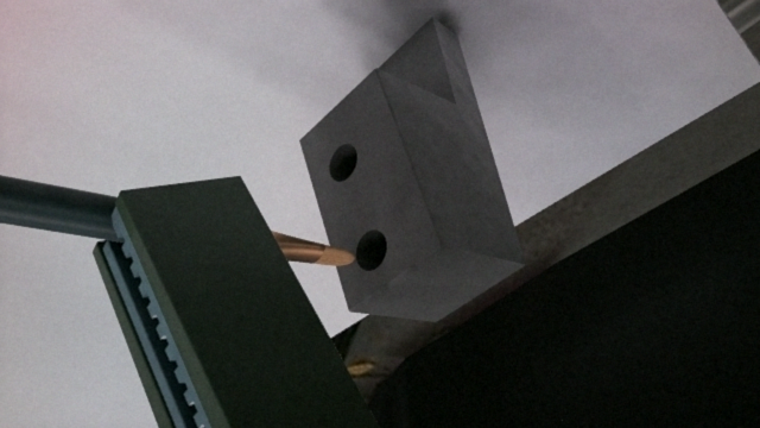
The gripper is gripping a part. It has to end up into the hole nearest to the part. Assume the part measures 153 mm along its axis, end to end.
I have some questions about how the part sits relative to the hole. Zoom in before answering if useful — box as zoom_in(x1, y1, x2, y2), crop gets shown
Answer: zoom_in(290, 190, 440, 340)
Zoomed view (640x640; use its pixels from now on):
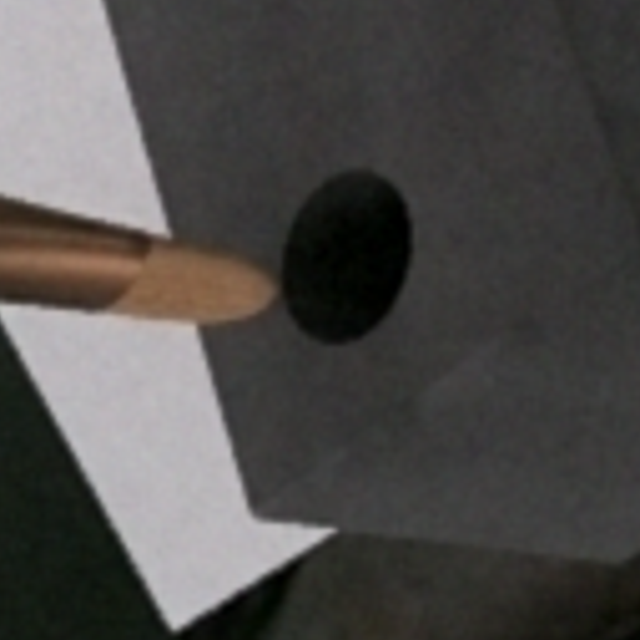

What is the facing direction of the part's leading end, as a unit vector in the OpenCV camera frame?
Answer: [0.85, 0.18, 0.50]

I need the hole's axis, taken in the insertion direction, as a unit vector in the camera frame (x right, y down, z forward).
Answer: [0.69, 0.18, 0.70]

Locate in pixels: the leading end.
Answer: [271, 298]

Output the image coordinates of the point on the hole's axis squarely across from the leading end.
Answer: [278, 243]

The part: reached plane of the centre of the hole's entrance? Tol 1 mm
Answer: no

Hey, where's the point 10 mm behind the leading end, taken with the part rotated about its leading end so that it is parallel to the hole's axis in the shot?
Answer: [122, 270]

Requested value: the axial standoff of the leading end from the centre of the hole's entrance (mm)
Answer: 4.9

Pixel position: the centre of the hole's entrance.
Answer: [345, 257]

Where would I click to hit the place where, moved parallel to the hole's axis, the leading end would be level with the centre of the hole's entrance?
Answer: [338, 311]

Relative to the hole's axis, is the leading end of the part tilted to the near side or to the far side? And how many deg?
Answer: 15° to the near side

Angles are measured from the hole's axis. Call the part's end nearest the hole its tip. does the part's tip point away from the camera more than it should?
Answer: no

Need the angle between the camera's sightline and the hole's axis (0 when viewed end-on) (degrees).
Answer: 45
